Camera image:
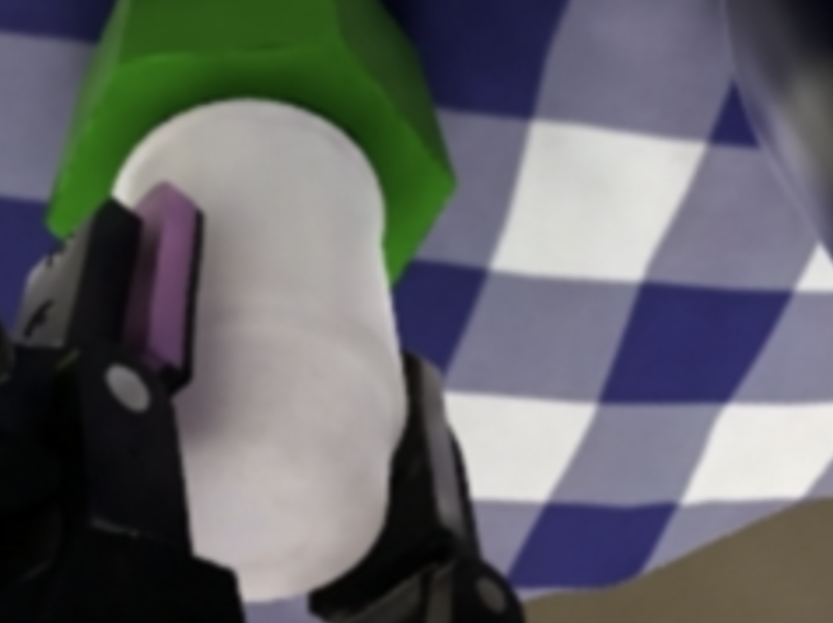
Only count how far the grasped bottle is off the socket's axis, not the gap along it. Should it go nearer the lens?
No
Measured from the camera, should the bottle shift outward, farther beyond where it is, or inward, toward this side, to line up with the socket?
Outward
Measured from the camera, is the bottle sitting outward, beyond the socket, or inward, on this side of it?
Inward
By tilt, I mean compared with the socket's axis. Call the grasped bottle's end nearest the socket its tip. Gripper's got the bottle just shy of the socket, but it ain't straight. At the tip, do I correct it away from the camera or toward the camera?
Toward
